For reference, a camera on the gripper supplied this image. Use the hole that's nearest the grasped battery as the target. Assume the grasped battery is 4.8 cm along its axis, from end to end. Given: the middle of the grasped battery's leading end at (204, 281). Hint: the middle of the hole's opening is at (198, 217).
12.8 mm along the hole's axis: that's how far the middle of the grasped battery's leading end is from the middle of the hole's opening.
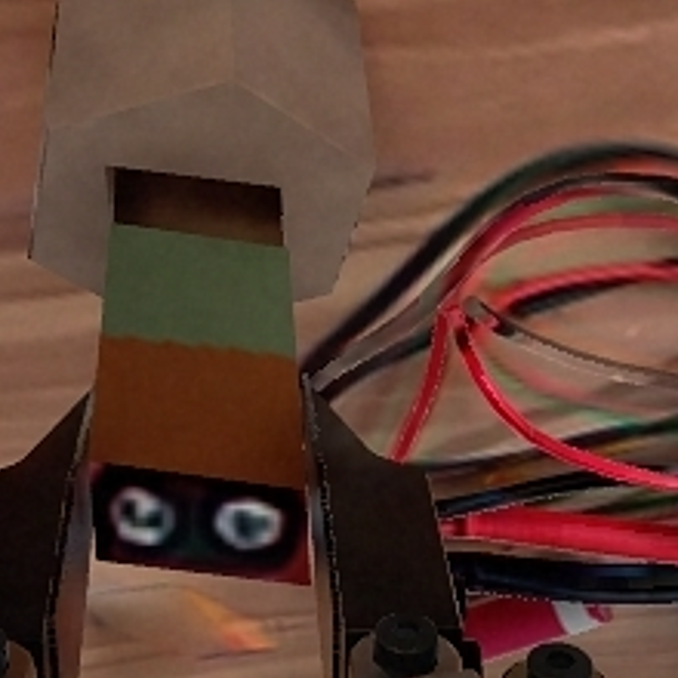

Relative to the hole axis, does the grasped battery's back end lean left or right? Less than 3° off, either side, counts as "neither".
neither

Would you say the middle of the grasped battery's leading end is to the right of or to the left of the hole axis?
right

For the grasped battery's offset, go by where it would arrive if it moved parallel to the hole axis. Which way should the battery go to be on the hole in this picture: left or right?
left

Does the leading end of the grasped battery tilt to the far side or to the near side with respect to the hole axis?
far side

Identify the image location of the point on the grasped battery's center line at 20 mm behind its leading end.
(204, 372)

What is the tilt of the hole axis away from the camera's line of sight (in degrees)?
45

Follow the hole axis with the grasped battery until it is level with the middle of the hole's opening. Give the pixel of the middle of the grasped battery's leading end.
(204, 217)
